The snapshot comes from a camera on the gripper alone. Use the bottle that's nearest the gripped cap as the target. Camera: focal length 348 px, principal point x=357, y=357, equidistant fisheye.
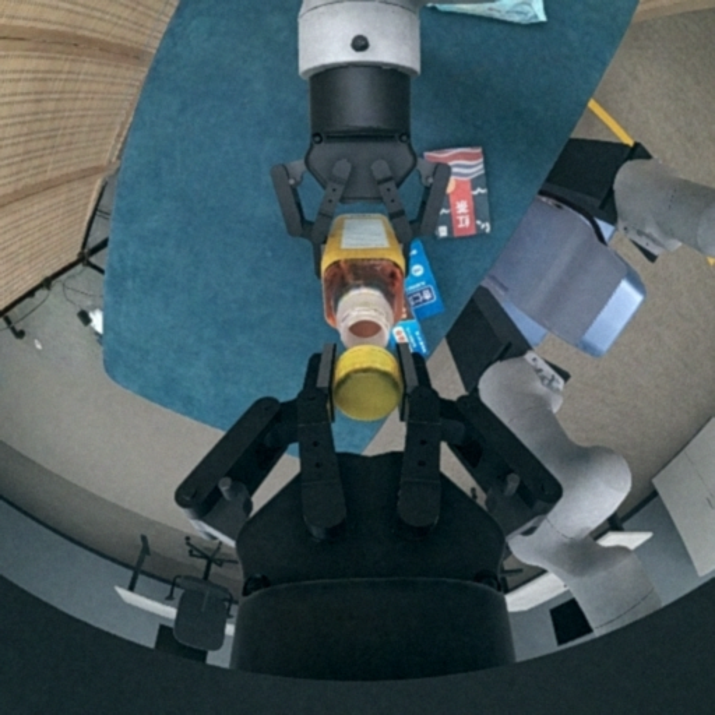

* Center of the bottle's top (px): x=365, y=337
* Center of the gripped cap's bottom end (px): x=366, y=370
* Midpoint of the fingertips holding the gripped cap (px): x=366, y=364
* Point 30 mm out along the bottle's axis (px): x=366, y=371
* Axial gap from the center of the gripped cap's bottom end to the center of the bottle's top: 19.8 mm
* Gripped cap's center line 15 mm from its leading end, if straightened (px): x=367, y=389
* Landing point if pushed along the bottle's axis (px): x=366, y=348
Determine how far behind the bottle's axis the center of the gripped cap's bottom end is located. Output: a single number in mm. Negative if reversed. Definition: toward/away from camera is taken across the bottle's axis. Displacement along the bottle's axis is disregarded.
6.8
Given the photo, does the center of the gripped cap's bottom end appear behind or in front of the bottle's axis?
Behind
